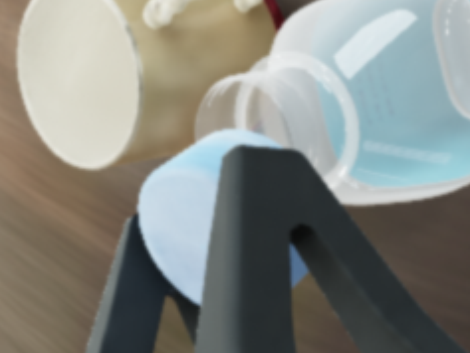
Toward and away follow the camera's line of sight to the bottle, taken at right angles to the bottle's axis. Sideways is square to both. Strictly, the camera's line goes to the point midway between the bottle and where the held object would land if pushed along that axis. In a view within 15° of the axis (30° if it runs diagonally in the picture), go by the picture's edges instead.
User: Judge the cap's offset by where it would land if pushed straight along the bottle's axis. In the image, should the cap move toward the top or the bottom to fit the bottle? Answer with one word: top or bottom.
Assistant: top
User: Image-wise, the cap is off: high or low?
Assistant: Low
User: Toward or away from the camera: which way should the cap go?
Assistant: Away from the camera
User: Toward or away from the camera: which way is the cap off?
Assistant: Toward the camera
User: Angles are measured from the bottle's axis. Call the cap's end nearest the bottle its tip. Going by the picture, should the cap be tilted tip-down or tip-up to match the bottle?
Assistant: tip-down
